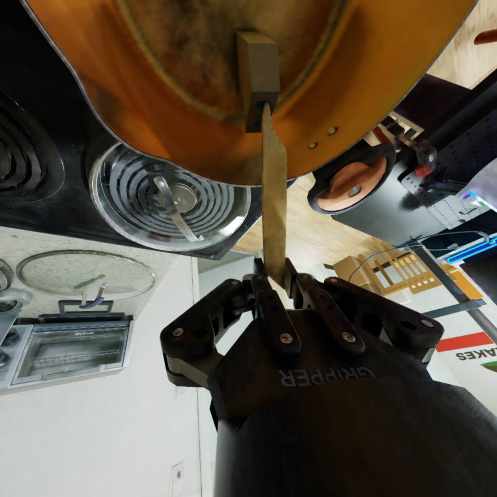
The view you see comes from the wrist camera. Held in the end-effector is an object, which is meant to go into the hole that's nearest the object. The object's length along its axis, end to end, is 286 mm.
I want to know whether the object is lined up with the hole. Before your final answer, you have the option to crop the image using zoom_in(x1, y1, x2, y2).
zoom_in(210, 40, 310, 140)
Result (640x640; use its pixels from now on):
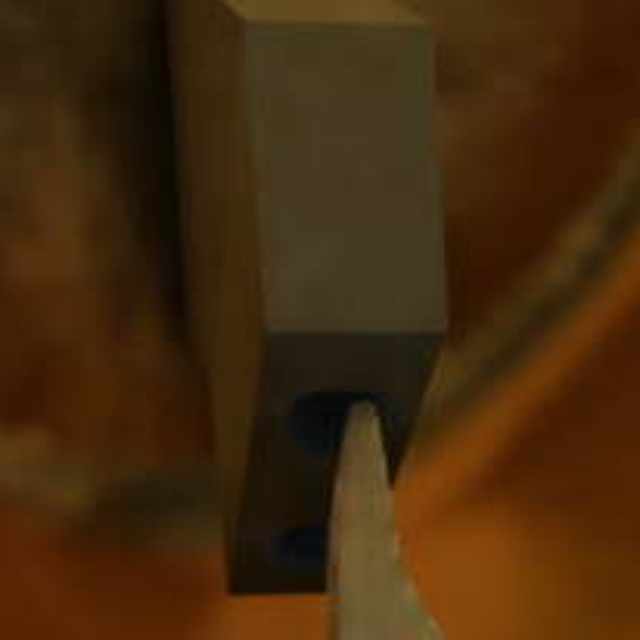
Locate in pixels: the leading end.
(361, 412)
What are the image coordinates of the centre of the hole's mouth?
(335, 423)
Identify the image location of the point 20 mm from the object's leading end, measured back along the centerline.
(362, 560)
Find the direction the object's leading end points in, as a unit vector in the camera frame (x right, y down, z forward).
[-0.01, -1.00, -0.01]
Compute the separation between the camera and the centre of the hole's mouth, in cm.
20.3 cm
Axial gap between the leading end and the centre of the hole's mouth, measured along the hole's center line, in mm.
1.4 mm
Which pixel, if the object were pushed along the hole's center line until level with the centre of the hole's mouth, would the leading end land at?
(360, 401)
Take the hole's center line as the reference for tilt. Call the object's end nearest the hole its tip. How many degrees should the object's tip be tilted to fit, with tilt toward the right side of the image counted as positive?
-3°
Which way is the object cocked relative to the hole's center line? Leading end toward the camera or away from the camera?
Away
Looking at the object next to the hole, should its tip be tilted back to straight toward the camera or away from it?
Its tip should be tilted back toward the camera.
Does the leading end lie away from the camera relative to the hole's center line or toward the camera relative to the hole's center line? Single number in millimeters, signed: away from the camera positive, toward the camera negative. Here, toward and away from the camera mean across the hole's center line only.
-3.5
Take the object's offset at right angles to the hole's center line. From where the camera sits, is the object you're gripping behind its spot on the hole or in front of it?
In front
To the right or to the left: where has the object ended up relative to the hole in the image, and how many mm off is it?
To the right, 3.6 mm
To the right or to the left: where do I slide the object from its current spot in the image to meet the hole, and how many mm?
To the left, 3.6 mm
